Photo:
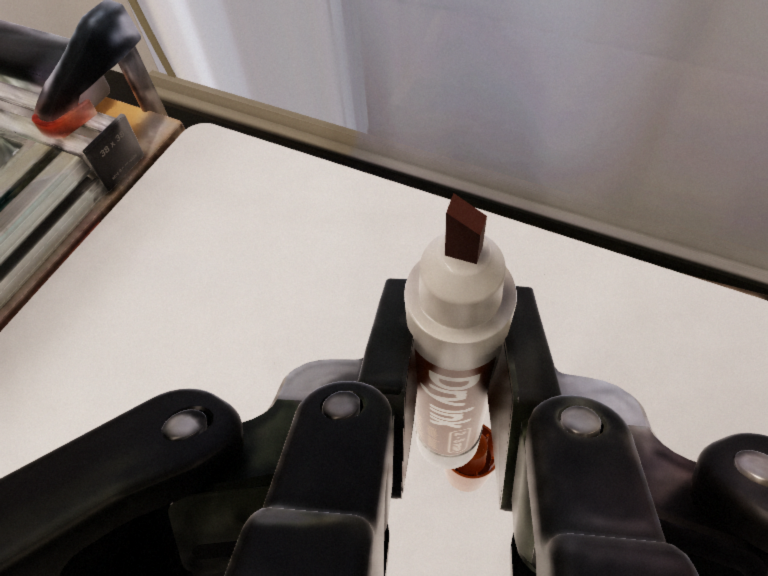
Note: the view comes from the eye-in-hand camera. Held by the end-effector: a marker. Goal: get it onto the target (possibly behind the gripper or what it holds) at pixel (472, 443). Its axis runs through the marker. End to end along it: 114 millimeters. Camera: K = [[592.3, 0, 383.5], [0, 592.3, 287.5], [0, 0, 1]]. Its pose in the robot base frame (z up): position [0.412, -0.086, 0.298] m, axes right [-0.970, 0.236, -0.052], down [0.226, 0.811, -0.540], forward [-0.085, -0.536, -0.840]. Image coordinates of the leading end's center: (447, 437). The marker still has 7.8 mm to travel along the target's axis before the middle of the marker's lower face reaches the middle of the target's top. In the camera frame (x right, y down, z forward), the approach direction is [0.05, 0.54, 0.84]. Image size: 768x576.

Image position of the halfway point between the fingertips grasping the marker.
(454, 327)
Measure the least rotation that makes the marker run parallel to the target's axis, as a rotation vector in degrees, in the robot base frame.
[5, -2, 0]
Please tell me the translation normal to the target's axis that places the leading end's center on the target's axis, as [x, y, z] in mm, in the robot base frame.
[-7.9, 1.1, 0.0]
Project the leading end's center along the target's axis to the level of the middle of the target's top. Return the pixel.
(446, 446)
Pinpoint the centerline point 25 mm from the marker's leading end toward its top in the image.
(449, 413)
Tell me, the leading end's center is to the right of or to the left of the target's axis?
left
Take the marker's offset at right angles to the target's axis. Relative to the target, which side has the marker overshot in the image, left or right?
Left
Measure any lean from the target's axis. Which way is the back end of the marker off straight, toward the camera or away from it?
Toward the camera, by 5°.
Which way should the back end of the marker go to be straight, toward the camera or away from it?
Away from the camera, by 5°.
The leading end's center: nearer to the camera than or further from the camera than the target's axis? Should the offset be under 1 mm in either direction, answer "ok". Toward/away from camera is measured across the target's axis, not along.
nearer
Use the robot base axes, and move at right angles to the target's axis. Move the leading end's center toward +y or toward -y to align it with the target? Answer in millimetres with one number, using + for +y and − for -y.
1
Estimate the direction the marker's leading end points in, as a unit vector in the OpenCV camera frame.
[0.07, 0.46, 0.88]
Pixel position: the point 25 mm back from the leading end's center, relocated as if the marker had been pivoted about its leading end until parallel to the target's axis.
(451, 405)
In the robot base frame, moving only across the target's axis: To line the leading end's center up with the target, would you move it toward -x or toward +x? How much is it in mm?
-x, 8 mm
